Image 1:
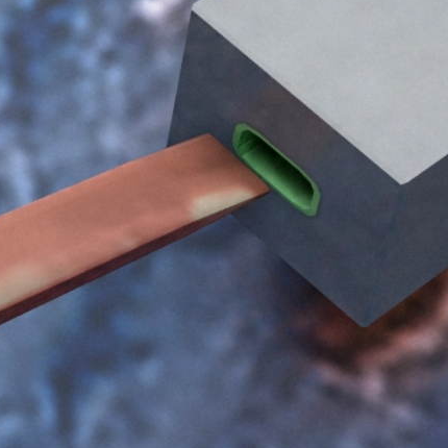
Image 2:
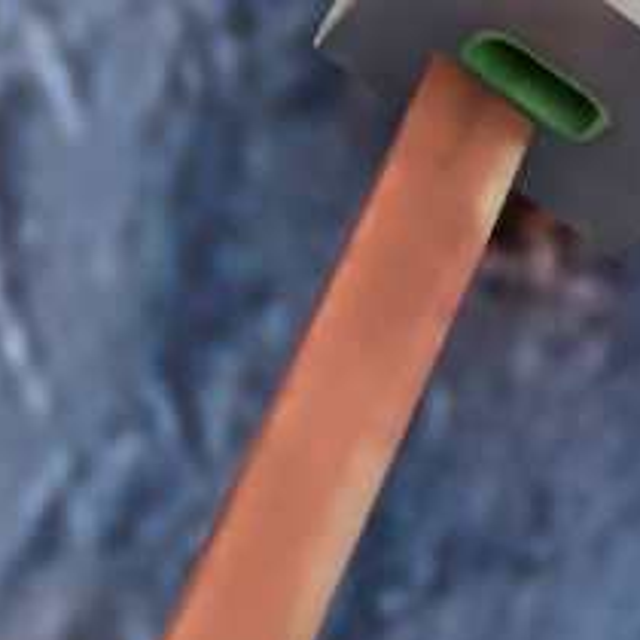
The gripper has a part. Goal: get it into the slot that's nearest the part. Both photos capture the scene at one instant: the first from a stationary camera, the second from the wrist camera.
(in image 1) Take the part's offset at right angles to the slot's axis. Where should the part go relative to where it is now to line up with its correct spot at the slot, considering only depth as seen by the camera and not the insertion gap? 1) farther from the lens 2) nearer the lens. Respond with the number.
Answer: 2
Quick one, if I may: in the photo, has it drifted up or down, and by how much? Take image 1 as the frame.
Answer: Up, 3 mm
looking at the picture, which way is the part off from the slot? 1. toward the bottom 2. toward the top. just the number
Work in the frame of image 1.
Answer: 2
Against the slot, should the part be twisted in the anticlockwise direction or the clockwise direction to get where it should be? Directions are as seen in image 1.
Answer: anticlockwise
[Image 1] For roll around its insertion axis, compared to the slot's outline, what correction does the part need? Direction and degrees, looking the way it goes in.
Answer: Counterclockwise 2°
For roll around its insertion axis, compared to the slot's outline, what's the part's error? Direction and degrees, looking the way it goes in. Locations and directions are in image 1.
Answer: Clockwise 2°
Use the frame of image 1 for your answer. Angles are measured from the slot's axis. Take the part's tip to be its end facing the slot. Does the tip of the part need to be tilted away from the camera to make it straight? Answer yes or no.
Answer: no
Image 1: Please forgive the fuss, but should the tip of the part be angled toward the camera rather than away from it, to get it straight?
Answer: Yes
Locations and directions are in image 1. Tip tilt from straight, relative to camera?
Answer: 13° away from the camera.
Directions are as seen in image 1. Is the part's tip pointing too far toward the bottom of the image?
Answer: Yes
